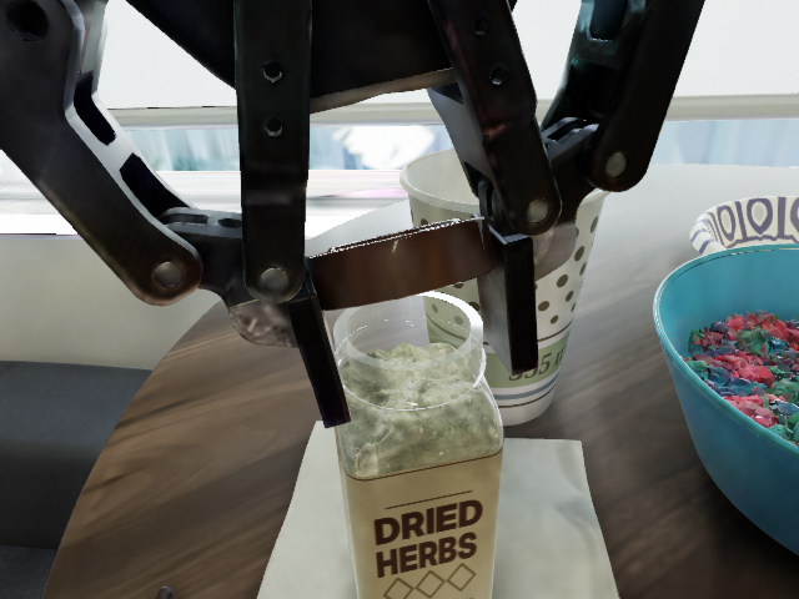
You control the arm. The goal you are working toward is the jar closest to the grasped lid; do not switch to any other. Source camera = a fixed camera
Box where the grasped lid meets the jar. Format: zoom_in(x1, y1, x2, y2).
zoom_in(260, 190, 510, 440)
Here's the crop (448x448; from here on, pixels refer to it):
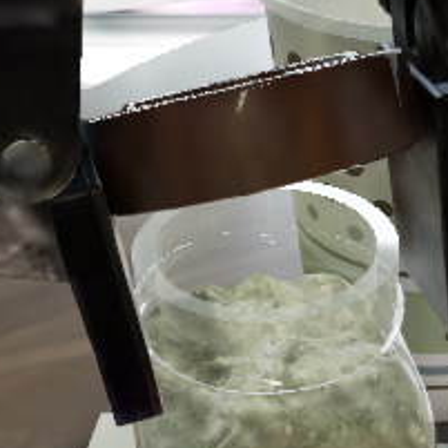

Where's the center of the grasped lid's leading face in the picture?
(261, 172)

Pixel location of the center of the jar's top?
(265, 242)

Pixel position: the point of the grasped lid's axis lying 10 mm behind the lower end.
(244, 100)

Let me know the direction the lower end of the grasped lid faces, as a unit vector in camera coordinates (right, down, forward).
[0.23, 0.97, 0.12]

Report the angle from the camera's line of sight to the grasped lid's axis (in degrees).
84°

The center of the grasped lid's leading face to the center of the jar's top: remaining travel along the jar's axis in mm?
12.0 mm

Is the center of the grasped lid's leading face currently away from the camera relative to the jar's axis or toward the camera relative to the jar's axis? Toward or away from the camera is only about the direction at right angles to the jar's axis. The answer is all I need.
Toward

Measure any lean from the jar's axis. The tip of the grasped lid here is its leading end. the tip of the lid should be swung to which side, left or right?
left

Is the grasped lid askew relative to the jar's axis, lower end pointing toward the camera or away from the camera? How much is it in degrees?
Toward, 22°
